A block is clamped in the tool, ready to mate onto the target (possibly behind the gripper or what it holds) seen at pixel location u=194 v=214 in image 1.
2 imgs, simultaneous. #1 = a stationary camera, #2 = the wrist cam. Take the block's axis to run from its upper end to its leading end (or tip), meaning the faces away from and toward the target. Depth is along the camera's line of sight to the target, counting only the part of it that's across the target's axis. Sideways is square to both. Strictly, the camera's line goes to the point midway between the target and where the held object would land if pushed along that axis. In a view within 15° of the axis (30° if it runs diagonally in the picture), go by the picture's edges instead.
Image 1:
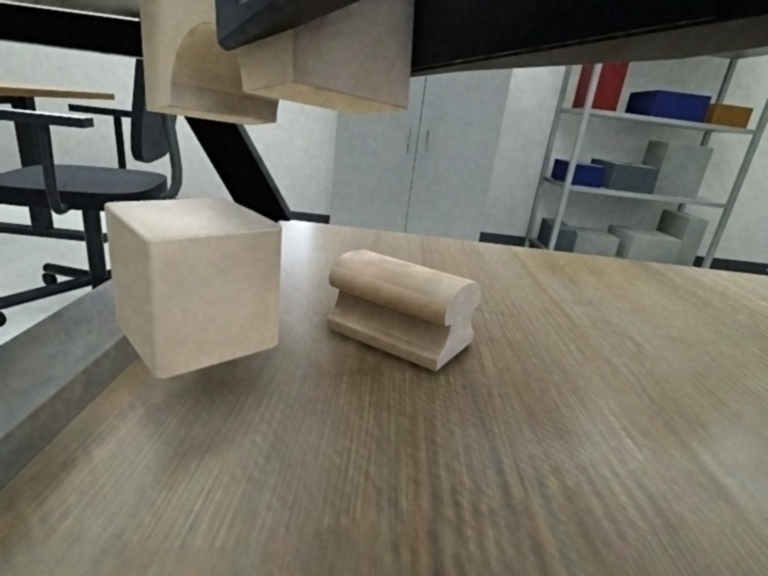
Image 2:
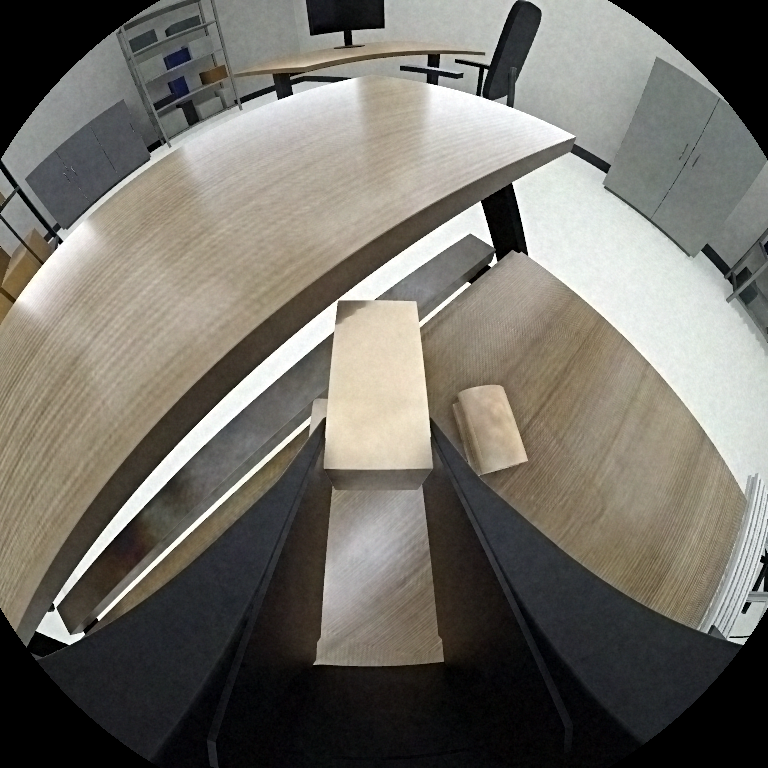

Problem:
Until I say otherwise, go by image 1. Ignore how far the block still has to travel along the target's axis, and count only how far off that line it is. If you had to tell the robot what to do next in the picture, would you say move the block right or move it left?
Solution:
I'd say move it left.

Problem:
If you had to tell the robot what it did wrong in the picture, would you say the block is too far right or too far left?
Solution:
I'd say it's too far right.

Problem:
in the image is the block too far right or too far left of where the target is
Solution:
too far right

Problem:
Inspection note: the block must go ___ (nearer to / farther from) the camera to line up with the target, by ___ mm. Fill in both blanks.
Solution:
Nearer to, 10.0 mm

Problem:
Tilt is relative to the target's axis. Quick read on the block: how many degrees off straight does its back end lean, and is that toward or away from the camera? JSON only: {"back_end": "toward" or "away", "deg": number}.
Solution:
{"back_end": "away", "deg": 9}

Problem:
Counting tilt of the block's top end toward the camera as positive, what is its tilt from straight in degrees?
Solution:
-9°

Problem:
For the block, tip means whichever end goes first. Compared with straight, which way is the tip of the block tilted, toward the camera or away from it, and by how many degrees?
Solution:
Toward the camera, 9°
